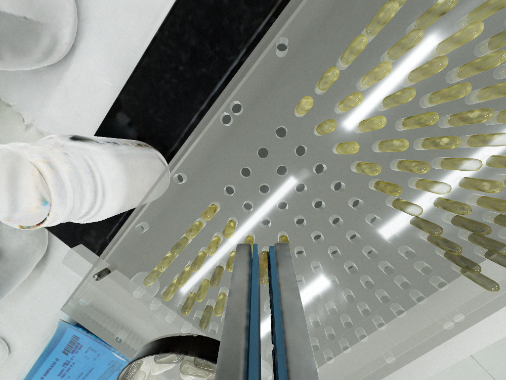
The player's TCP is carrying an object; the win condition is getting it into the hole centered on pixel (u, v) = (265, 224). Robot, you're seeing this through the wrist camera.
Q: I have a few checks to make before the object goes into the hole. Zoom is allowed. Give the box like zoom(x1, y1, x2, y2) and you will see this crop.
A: zoom(210, 200, 310, 300)
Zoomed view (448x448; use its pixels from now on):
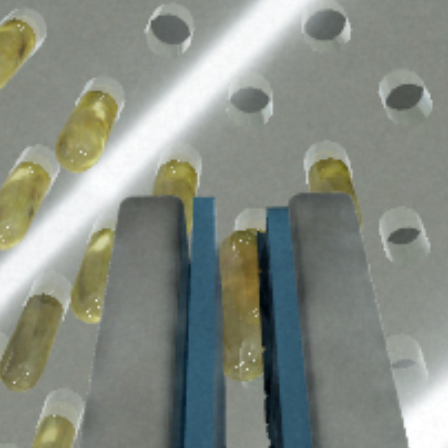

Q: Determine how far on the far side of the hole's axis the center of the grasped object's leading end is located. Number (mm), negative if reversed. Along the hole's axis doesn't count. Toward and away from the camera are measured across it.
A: +9

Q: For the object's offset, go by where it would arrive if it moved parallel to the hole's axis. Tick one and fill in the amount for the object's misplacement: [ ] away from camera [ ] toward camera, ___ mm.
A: Away from camera, 9 mm

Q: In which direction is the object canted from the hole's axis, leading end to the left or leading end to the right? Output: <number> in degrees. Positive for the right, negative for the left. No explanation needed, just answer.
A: -1

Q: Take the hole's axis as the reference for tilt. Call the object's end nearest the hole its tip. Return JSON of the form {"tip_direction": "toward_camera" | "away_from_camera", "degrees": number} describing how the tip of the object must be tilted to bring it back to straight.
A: {"tip_direction": "away_from_camera", "degrees": 3}
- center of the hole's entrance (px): (249, 108)
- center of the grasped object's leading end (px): (243, 241)
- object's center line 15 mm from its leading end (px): (242, 335)
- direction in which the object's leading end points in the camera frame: [0.07, -0.27, 0.96]
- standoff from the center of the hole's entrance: 19 mm
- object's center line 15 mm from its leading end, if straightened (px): (240, 328)
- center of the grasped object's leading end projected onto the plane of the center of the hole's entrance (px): (245, 164)
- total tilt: 3 degrees
